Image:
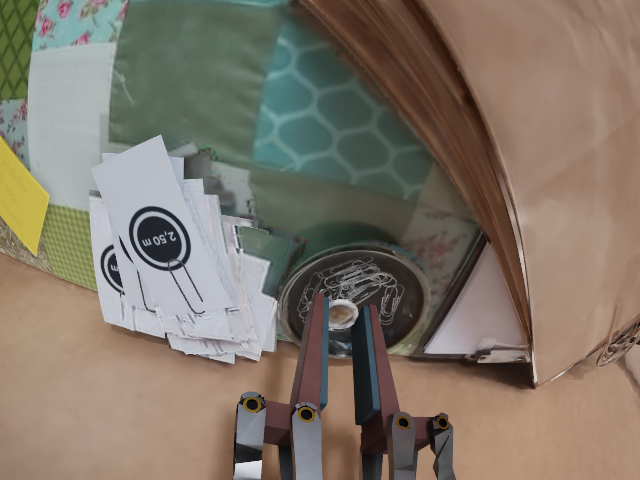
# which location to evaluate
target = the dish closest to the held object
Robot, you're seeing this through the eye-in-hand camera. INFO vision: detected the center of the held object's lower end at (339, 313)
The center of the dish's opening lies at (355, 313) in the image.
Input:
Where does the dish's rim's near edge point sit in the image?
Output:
(349, 251)
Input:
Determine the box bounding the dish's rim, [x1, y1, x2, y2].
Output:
[282, 251, 426, 357]
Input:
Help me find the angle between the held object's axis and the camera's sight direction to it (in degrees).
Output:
41 degrees
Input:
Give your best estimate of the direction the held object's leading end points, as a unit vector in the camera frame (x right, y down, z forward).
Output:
[0.01, -0.45, 0.89]
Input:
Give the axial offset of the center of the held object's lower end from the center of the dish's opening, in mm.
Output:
8 mm
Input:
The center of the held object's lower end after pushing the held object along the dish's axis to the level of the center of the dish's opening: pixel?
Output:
(338, 303)
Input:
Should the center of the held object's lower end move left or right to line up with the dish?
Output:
right
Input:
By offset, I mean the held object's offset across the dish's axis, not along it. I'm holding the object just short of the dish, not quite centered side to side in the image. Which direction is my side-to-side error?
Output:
Leftward.
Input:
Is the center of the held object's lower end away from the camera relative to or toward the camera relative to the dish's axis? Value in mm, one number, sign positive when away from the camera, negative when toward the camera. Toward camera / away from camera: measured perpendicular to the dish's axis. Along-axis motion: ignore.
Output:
-10
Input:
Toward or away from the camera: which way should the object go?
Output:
Away from the camera
